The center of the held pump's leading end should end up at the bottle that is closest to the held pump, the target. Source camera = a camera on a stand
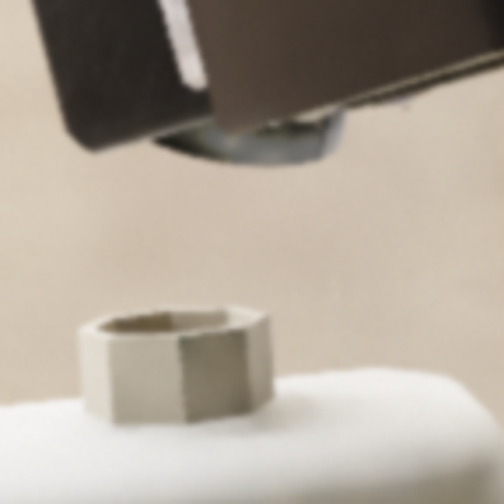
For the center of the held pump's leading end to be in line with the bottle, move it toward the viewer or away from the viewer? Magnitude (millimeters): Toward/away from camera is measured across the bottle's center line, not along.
Hard to tell from this view: somewhere between 3.0 mm toward and 7.0 mm away. I'd look again from closer, or from another side.
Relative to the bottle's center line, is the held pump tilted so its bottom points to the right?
No
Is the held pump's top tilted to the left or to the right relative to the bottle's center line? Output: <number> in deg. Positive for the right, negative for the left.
13
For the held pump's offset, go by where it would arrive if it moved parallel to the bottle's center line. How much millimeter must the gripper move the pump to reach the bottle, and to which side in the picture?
7.1 mm to the left
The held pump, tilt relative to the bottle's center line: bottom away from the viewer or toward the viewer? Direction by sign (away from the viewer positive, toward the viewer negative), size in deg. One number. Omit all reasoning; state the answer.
13
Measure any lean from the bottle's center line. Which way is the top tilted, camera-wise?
Toward the camera.
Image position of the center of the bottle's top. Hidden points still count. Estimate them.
(173, 322)
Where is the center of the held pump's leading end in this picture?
(228, 124)
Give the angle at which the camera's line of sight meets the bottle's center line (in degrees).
82
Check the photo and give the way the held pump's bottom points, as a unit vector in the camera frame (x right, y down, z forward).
[-0.16, 0.92, 0.35]
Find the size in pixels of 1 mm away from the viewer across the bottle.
1.4
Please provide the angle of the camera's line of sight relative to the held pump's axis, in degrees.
73
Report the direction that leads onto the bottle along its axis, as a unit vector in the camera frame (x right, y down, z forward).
[0.07, 0.99, 0.14]
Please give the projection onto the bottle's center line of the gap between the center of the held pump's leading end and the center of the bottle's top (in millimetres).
20.5
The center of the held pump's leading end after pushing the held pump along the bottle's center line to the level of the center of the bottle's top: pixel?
(242, 324)
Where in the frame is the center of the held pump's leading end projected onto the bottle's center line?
(158, 125)
